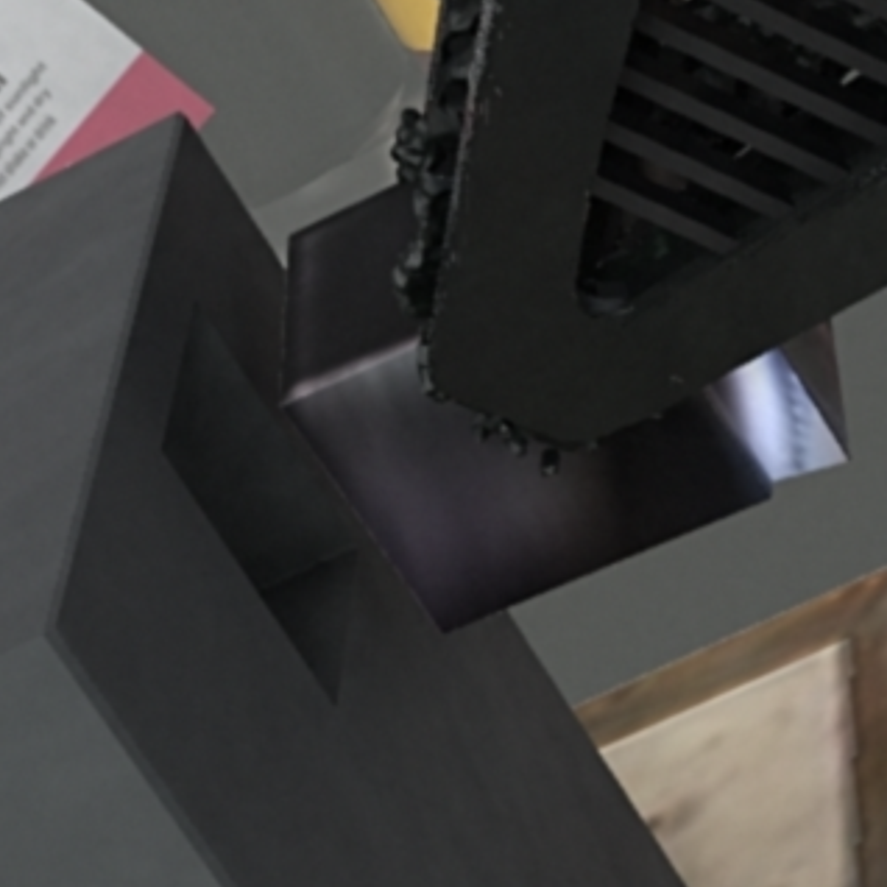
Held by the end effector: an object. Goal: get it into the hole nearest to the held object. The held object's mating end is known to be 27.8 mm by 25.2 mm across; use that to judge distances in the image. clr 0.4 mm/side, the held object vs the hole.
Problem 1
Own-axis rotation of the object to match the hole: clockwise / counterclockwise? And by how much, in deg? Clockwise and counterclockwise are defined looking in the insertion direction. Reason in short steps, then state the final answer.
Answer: Across its leading end, its midline runs from (281, 317) to (441, 546)
Matched to the hole, that would run from (282, 305) to (440, 558)
So it's rolled about 8° counterclockwise
So: 8° clockwise
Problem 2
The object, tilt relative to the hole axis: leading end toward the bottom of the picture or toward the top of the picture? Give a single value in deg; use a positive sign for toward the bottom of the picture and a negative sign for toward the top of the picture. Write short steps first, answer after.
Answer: Leading end at (362, 433)
10 mm back along its center line: (466, 388)
If it were straight, that would be at (465, 386)
The difference has a component of 2.6 px toward the bottom of the picture
At about 11.91 px/mm, that's 2.6 / 11.91 = 0.2 mm
Its rear end leans asin(0.2 / 10) = 1° that way, so its leading end points toward the top of the picture
So: -1
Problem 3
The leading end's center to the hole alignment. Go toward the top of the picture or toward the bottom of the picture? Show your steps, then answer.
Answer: Leading end at (362, 433), hole at (264, 500)
Gap along the axis ≈ 11.0 mm
Pushed straight in, it lands at (252, 484)
Its miss has a component of 19.1 px toward the top of the picture
Scale that way ≈ 11.64 px/mm
Offset = 19.1 / 11.64 = 1.6 mm
So: down
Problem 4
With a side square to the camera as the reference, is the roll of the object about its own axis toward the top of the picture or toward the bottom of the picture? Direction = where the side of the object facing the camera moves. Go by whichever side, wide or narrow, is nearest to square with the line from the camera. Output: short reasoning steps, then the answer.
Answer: Across its leading end, its midline runs from (281, 317) to (441, 546)
Square to the camera, that would run from (297, 284) to (428, 584)
So it's rolled about 33° toward the bottom of the picture
So: down
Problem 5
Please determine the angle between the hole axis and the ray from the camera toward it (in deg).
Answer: 71
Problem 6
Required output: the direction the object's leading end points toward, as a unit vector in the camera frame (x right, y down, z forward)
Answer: [-0.85, 0.39, 0.34]
